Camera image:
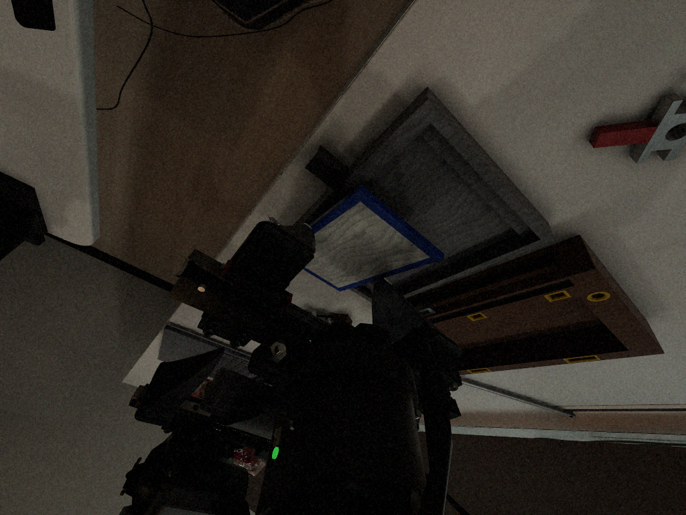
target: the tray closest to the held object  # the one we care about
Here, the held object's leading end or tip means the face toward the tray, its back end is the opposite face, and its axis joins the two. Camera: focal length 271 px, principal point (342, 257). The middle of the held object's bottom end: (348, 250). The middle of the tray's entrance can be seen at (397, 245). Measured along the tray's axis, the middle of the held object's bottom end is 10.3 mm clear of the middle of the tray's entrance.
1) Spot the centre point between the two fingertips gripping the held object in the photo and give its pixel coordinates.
(345, 252)
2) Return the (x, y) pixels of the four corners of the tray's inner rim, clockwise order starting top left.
(290, 249), (430, 121), (541, 239), (380, 304)
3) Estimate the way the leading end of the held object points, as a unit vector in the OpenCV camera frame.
[0.30, -0.81, 0.50]
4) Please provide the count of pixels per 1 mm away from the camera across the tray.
0.9
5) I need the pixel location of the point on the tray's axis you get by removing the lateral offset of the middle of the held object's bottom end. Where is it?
(396, 255)
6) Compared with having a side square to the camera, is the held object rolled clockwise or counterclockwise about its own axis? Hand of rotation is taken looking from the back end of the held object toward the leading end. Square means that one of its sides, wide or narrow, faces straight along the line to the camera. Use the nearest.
Clockwise
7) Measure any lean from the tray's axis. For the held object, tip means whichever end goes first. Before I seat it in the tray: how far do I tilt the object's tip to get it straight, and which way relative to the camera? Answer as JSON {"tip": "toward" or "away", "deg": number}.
{"tip": "away", "deg": 7}
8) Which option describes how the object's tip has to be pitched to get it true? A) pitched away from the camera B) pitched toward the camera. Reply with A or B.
A
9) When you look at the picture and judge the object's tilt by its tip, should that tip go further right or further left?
The tip should go further left.
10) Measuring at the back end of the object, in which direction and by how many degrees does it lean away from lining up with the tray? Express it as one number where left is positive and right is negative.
+6°
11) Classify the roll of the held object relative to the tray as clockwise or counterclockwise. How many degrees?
1° clockwise
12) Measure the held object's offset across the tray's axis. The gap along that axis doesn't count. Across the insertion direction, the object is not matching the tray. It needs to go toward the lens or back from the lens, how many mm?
Toward the lens, 3.9 mm.
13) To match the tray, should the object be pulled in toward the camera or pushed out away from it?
Pulled in
